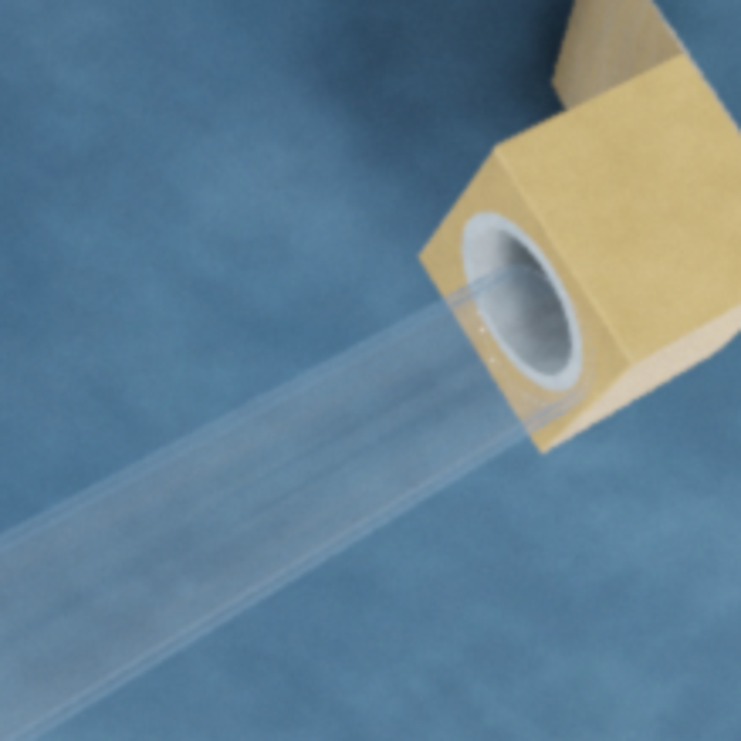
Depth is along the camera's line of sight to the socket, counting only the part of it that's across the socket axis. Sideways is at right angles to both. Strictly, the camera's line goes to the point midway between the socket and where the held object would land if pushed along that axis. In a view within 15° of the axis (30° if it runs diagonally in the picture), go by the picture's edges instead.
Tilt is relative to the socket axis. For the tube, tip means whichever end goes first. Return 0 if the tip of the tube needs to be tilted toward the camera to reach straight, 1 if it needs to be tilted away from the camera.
0
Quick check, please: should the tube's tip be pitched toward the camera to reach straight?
Yes
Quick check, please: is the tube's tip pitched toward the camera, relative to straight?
No
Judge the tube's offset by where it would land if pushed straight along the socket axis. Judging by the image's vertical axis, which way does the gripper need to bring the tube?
Up
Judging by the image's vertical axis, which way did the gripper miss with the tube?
Down
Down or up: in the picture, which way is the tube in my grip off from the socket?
down
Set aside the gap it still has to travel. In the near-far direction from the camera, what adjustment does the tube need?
Move it farther from the camera.
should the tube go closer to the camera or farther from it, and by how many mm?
farther from the camera, 9 mm
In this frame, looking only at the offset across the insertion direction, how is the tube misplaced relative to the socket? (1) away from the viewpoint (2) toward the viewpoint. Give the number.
2
